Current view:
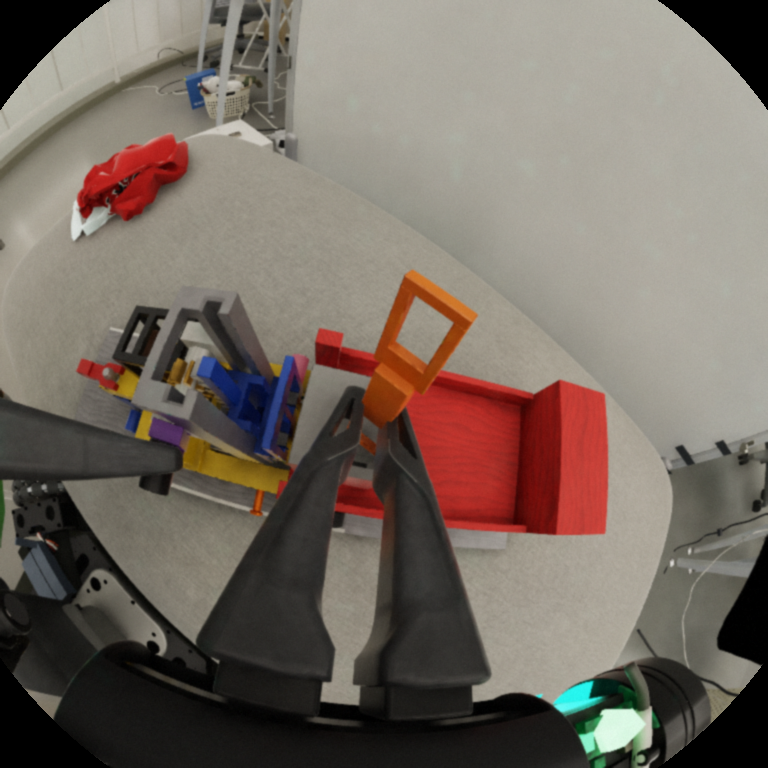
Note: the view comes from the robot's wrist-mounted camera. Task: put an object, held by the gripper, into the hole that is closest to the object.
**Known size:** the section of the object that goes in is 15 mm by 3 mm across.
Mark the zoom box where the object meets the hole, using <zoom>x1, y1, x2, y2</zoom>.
<zoom>290, 330, 450, 490</zoom>
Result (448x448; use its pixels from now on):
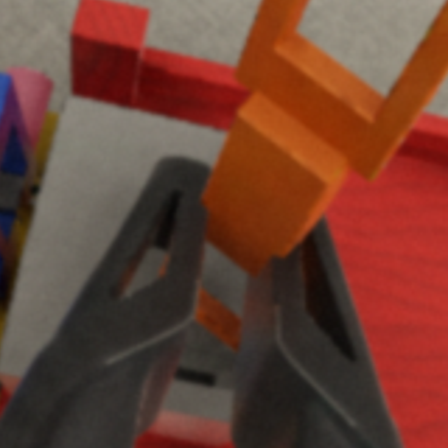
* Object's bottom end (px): [205, 315]
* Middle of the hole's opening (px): [175, 359]
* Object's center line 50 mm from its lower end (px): [320, 97]
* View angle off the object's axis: 24 deg
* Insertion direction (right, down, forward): [-0.20, 0.35, 0.91]
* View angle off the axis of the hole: 10 deg
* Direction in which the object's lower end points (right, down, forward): [-0.24, 0.51, 0.82]

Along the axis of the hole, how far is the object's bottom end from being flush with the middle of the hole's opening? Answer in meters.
Can't tell exactly from nearly end-on: probably 0.0000 to 0.0040 m. A look from the side would settle it.
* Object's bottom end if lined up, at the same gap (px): [176, 357]
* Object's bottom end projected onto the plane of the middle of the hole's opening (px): [204, 317]

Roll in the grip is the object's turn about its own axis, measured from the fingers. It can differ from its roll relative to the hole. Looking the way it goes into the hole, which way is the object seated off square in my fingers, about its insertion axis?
Clockwise

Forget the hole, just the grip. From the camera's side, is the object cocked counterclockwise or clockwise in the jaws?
clockwise

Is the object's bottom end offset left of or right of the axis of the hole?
Right

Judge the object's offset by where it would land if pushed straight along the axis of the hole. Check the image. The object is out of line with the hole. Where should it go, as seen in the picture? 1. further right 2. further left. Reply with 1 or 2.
2

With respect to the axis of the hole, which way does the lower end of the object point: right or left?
Left

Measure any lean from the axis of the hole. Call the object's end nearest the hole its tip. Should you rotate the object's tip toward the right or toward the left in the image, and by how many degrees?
Toward the right, 3°

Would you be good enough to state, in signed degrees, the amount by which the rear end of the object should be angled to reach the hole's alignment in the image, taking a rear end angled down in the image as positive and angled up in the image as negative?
+10°

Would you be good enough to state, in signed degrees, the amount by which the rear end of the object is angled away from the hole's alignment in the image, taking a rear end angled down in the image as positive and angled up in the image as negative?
-10°

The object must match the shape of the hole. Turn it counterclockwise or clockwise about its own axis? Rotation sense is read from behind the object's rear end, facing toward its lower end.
Counterclockwise

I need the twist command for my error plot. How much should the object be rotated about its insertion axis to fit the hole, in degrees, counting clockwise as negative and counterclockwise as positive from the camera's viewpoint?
29°

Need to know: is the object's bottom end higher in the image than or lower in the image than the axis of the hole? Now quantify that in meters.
Higher, 0.0057 m
